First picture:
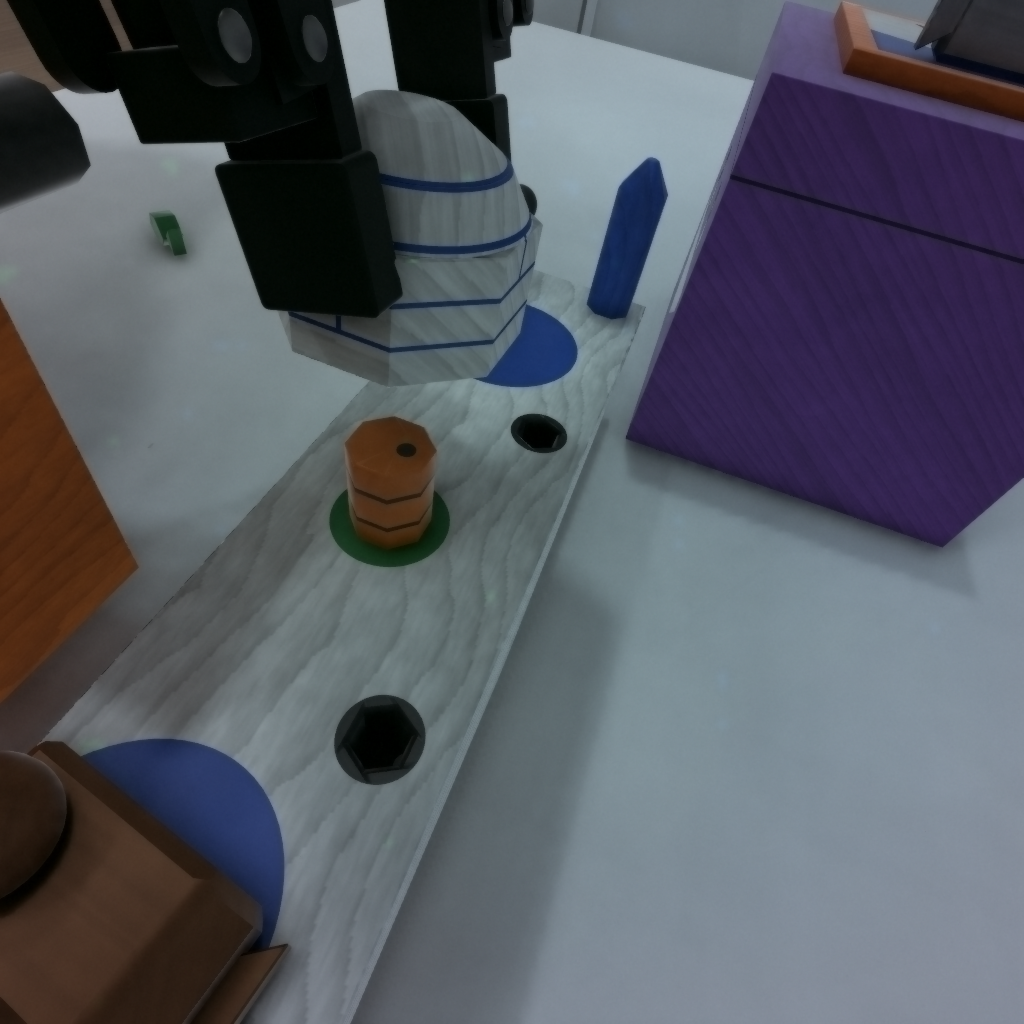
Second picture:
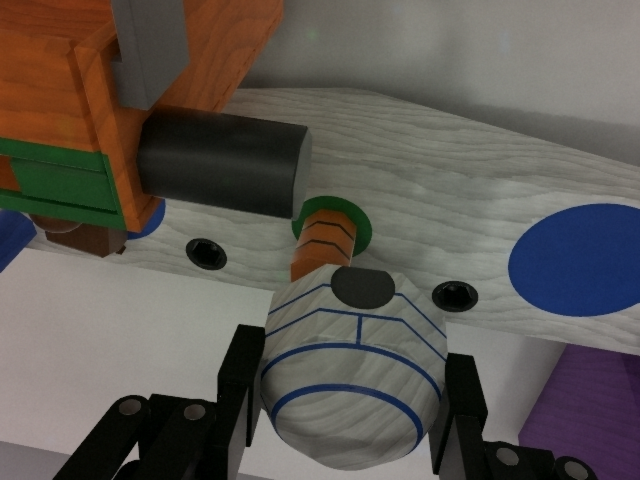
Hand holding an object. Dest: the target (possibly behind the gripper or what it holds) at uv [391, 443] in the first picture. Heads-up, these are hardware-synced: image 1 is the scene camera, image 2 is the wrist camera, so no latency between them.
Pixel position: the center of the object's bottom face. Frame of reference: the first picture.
(400, 317)

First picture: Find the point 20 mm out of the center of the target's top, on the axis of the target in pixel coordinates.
(391, 348)

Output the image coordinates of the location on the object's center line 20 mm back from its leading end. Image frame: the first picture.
(406, 191)

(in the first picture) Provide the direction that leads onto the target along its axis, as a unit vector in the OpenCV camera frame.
[-0.15, 0.64, 0.75]

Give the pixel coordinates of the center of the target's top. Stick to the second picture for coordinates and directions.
(317, 279)

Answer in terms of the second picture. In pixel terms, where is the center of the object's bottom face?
(354, 326)

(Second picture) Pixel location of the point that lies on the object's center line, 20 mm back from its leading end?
(347, 402)

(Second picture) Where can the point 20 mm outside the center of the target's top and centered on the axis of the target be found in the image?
(301, 338)

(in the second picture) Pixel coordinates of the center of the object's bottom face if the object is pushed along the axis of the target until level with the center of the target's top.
(363, 274)

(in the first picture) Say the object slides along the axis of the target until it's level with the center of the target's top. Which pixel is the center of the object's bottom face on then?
(399, 397)

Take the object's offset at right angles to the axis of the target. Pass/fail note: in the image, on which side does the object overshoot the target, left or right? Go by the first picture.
Right

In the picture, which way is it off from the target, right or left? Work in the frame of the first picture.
right

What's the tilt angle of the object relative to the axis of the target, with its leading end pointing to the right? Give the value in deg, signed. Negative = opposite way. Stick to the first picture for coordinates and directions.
-2

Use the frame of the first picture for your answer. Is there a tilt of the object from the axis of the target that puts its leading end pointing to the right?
No

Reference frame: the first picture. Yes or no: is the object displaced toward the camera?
No

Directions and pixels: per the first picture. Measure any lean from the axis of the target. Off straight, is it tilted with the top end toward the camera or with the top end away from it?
Top away
